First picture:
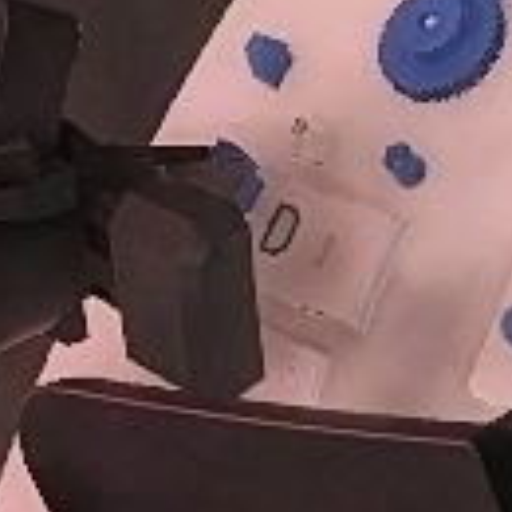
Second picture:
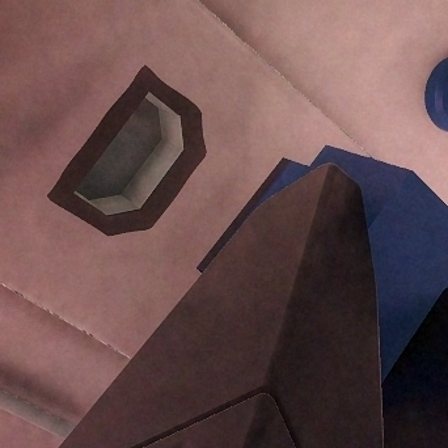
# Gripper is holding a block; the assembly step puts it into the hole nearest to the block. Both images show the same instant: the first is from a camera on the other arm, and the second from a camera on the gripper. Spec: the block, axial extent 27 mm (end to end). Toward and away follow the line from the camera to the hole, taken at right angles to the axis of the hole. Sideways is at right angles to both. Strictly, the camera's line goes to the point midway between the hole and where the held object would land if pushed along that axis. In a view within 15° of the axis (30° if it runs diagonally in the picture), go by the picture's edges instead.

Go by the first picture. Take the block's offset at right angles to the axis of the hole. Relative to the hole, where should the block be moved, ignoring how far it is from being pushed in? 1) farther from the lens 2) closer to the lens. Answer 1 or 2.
1
